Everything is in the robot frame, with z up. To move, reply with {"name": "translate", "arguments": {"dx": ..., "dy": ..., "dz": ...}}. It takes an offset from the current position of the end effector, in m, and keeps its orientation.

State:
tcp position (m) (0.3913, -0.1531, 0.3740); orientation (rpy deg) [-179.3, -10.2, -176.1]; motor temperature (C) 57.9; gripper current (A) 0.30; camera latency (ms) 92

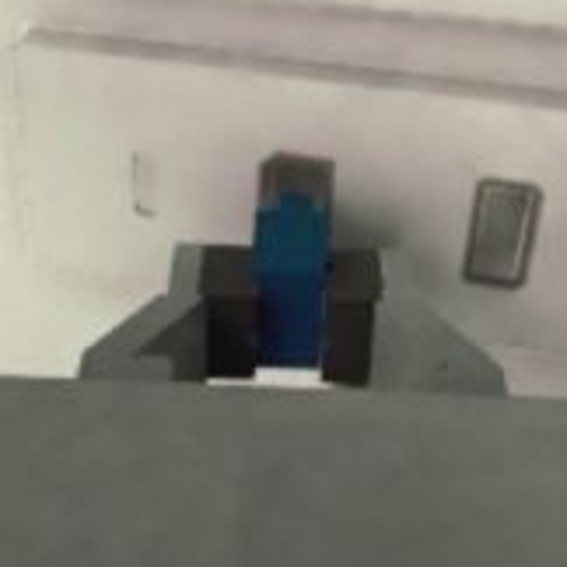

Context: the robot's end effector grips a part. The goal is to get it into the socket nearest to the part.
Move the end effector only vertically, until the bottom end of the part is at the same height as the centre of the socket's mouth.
{"name": "translate", "arguments": {"dx": 0.0000, "dy": 0.0000, "dz": -0.0035}}
